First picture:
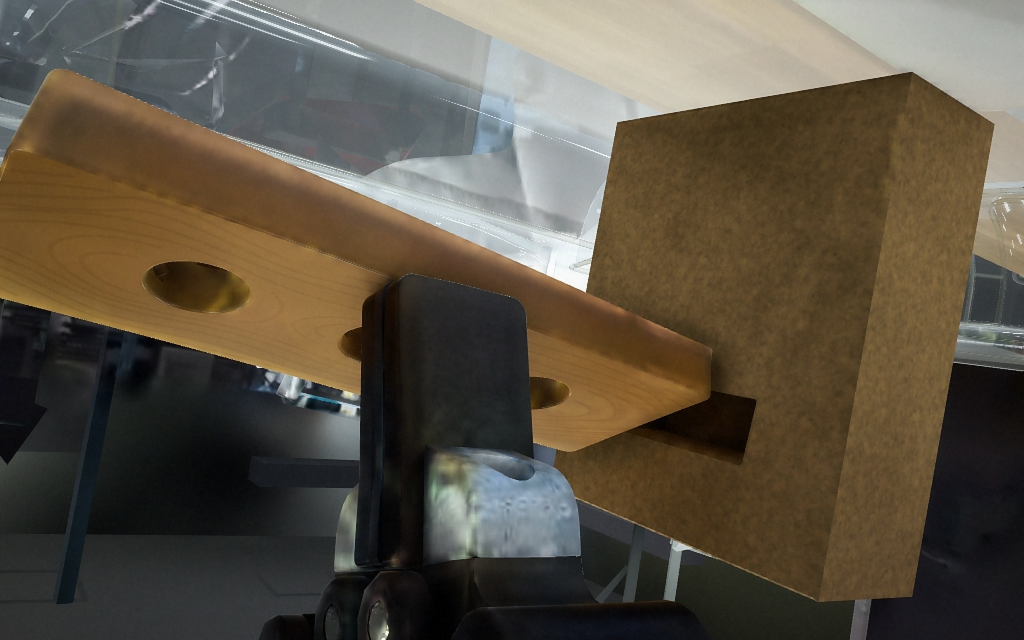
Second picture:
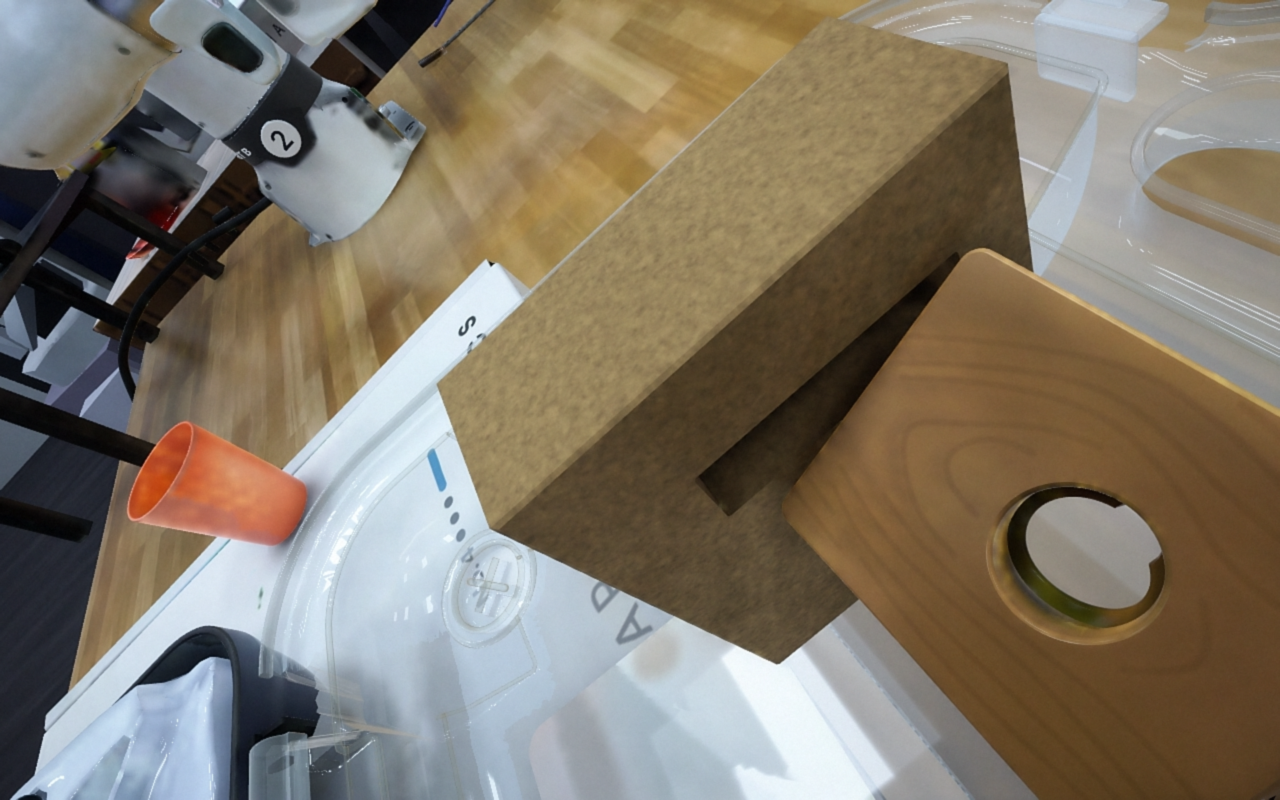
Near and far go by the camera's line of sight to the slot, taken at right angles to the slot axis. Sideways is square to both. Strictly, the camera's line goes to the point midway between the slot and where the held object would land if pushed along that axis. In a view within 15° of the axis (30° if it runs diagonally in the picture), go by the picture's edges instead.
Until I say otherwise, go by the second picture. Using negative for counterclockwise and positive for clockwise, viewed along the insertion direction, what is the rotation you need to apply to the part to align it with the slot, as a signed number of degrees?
+28°

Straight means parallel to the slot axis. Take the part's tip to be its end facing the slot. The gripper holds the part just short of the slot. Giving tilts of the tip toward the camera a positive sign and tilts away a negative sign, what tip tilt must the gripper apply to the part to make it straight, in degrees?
-9°

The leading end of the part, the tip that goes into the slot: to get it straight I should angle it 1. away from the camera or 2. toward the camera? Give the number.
1

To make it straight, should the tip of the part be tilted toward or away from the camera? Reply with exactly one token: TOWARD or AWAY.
AWAY

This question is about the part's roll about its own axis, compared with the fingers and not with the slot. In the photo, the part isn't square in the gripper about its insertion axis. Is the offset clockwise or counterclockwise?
Counterclockwise

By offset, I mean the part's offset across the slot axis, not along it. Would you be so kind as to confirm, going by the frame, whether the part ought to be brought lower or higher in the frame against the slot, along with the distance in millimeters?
Lower, 3 mm

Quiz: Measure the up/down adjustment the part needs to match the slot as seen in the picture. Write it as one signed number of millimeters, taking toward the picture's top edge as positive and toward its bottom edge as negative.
-3 mm

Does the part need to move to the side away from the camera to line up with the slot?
No

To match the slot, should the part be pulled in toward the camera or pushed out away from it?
Pulled in

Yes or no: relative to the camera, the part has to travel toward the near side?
Yes
